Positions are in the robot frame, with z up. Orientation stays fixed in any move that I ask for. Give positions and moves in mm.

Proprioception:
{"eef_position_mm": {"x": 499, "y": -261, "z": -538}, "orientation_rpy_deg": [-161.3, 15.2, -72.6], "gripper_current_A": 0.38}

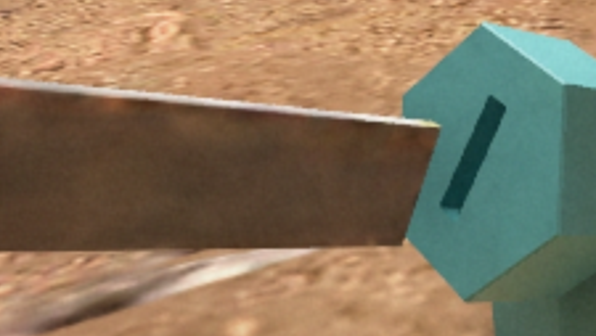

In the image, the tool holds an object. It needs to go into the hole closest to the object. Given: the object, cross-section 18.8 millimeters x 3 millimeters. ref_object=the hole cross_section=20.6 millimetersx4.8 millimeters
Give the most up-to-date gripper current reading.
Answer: 0.38 A

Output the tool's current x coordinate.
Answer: 499
